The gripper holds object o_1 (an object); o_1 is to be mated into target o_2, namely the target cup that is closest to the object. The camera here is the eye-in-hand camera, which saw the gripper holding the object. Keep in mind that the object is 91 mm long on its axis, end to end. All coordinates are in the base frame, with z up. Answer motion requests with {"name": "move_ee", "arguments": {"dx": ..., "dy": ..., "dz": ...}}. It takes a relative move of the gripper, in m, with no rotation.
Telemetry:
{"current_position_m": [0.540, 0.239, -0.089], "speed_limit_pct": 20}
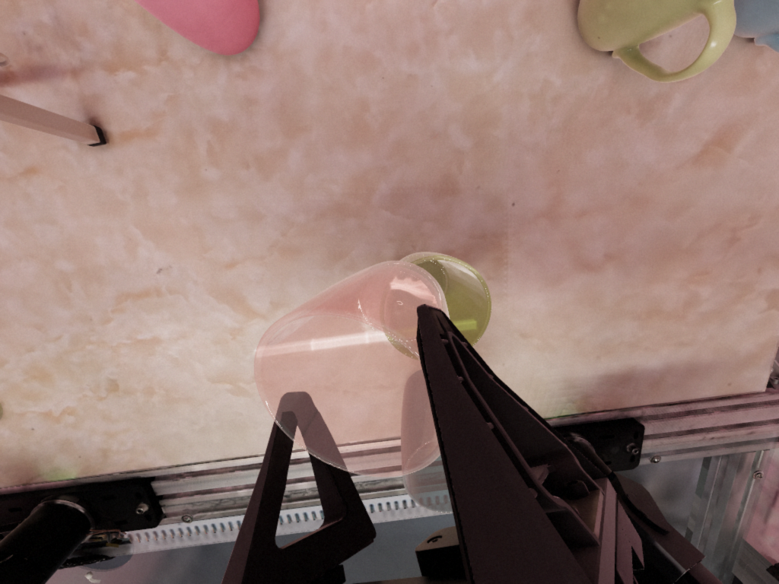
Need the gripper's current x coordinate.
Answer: 0.540

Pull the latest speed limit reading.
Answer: 20%
